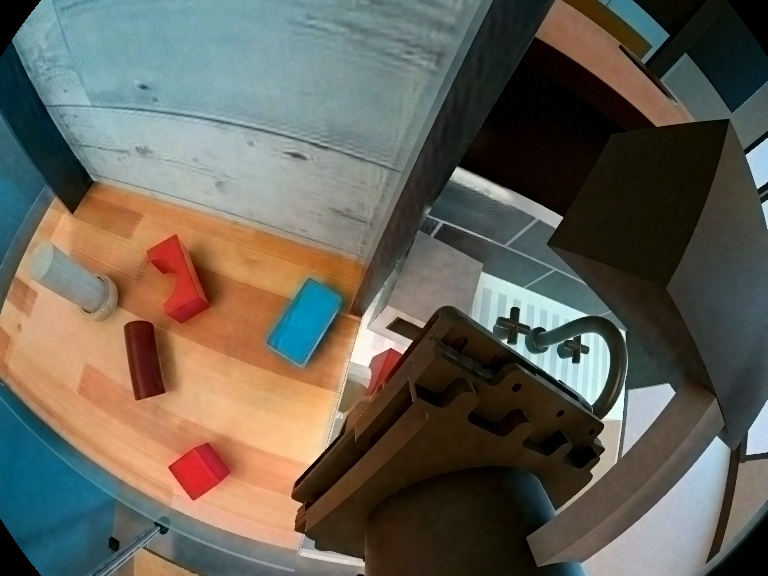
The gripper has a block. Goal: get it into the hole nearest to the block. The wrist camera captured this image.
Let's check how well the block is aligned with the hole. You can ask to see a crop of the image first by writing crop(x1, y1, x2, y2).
crop(350, 270, 470, 390)
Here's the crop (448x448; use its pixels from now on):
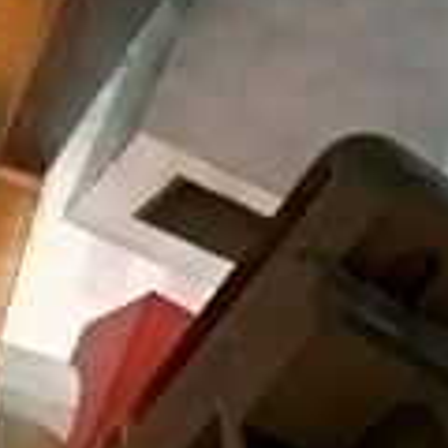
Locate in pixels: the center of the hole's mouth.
(239, 237)
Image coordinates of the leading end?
(186, 344)
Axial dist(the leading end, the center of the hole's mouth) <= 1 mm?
no
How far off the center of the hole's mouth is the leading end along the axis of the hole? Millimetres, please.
22.3 mm
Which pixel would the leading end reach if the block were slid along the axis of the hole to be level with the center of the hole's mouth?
(229, 233)
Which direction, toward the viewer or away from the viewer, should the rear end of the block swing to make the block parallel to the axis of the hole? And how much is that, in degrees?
away, 9°
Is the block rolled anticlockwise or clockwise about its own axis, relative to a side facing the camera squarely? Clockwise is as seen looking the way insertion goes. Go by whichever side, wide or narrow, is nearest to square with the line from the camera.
clockwise
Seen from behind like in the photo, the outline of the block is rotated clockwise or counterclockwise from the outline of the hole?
clockwise
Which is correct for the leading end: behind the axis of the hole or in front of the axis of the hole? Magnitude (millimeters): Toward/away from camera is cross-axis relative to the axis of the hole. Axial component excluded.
Hard to tell from this view: probably between 3.0 mm in front and 7.0 mm behind. A closer look or another angle would help.
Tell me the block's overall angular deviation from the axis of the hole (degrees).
9°
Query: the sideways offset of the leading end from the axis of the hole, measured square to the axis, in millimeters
1.8 mm
